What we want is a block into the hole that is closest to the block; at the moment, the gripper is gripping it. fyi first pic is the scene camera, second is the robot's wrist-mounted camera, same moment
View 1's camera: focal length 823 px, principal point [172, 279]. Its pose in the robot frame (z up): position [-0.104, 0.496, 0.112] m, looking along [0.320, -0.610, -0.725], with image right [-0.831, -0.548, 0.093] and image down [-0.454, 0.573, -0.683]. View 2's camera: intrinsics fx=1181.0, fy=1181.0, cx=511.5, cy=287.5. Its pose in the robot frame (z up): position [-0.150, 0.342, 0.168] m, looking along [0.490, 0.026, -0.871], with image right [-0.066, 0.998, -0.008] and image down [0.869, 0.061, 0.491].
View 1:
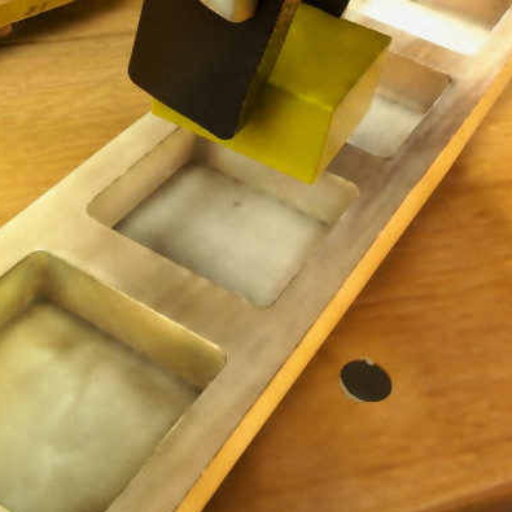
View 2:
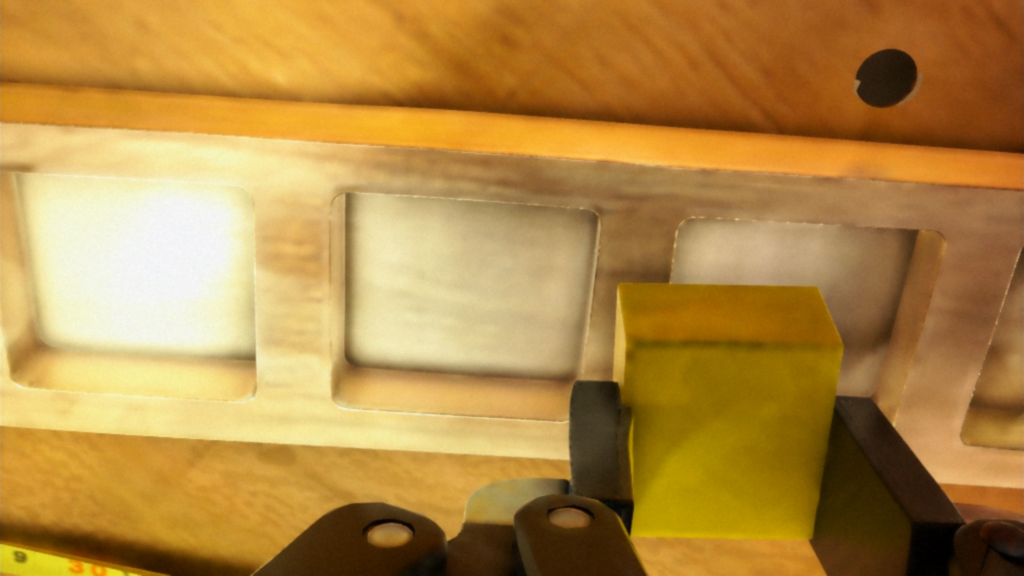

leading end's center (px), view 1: [263, 112]
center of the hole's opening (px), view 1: [227, 199]
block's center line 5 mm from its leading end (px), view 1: [268, 89]
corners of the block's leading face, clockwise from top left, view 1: [149, 114], [221, 49], [369, 110], [312, 188]
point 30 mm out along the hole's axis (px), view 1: [254, 56]
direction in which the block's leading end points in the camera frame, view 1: [-0.12, 0.67, 0.73]
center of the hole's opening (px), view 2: [790, 334]
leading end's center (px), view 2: [708, 380]
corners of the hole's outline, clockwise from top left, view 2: [679, 213], [948, 230], [889, 442], [647, 428]
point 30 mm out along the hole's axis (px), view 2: [835, 454]
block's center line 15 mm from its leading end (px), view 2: [723, 440]
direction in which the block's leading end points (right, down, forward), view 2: [0.01, -0.47, 0.88]
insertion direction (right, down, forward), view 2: [0.01, -0.49, 0.87]
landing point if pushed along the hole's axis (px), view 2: [698, 341]
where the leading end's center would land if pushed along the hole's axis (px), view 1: [253, 158]
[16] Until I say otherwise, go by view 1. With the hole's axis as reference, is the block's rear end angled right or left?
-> right
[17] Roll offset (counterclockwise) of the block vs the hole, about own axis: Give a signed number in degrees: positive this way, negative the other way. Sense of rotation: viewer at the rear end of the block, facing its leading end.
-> 3
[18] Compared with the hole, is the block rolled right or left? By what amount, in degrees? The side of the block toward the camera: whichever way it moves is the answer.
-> right, 3°
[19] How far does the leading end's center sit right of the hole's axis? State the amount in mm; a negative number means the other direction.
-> 3.3
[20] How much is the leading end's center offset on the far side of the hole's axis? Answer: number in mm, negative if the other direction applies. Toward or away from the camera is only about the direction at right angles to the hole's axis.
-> 13.5
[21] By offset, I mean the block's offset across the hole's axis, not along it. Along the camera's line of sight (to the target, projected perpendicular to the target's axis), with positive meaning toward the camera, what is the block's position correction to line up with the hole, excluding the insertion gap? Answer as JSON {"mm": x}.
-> {"mm": 13.5}
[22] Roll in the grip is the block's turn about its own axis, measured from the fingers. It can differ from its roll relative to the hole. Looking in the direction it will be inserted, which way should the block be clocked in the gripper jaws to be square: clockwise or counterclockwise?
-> Clockwise
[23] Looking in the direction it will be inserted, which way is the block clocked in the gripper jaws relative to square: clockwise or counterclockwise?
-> Counterclockwise
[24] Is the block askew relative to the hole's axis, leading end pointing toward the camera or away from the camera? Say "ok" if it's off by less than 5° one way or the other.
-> ok
